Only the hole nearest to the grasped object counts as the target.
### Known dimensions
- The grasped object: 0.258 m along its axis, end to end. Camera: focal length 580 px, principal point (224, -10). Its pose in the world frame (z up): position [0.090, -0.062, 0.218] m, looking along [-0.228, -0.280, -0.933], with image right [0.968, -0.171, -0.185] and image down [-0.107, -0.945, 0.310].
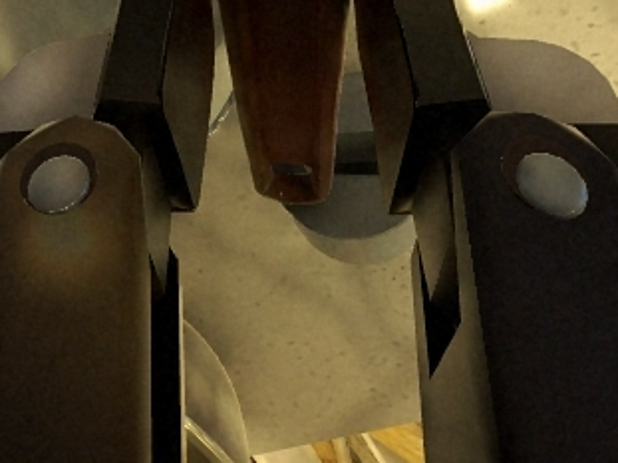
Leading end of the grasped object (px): (292, 192)
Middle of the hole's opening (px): (347, 154)
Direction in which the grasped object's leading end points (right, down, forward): [0.10, 0.61, 0.79]
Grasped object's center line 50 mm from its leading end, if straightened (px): (247, 114)
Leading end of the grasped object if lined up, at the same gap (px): (345, 150)
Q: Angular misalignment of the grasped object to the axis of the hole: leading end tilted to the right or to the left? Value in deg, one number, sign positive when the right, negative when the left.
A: -9.7
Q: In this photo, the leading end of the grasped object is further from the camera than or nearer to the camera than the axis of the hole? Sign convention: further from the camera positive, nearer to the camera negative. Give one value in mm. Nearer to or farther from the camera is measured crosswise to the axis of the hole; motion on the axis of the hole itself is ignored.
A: -5.1
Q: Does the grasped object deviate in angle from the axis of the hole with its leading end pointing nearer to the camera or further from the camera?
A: Further
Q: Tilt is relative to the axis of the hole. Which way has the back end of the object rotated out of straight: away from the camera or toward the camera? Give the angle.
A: Toward the camera, 3.6°
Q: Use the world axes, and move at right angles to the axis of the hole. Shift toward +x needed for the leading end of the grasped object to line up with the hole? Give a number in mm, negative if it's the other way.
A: 15.3
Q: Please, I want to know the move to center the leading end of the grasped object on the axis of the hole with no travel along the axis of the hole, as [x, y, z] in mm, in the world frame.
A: [15.3, 6.9, -8.9]
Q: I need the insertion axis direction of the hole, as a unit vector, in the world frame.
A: [0.04, -0.82, -0.57]
